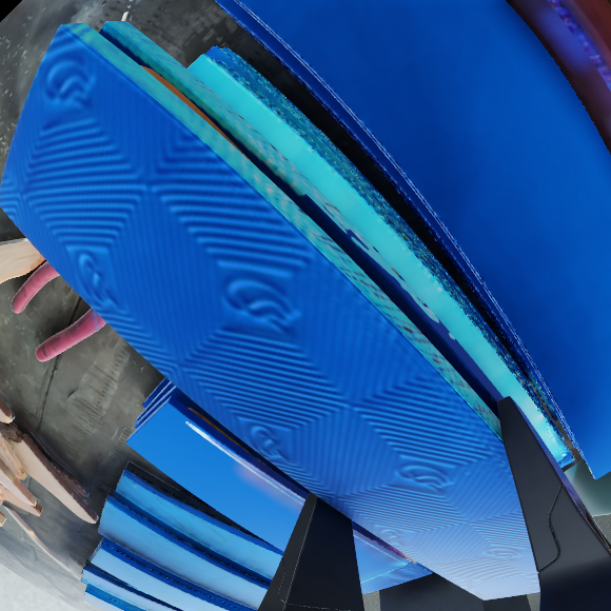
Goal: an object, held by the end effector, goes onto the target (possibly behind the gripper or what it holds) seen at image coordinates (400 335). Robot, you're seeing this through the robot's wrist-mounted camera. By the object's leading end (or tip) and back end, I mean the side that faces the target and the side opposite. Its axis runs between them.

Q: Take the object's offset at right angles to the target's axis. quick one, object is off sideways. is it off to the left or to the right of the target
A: to the left
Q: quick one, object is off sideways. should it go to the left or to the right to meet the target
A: to the right
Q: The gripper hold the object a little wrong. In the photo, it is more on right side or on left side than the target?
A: Left side
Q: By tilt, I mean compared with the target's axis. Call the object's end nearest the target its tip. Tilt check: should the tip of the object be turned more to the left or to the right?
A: left
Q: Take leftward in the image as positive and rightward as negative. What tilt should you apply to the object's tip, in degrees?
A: 13°
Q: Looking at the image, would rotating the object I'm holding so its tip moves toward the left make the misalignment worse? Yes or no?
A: No
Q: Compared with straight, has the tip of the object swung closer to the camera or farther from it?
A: closer
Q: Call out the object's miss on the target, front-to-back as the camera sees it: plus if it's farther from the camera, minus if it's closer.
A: +1.1 mm
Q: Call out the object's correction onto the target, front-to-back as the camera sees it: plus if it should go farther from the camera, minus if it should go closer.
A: -1.1 mm
